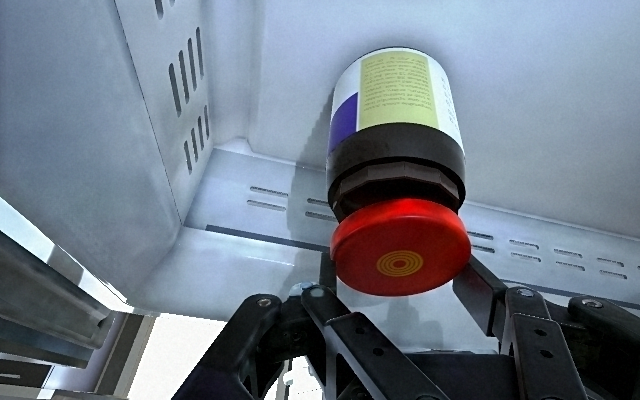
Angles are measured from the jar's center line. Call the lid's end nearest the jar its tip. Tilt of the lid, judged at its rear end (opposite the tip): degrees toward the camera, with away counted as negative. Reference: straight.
11°
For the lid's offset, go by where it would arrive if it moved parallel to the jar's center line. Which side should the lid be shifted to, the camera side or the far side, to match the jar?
The camera side, 13.8 mm.
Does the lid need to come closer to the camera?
Yes.
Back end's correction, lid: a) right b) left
b
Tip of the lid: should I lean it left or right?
Right.
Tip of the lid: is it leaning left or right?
Left.
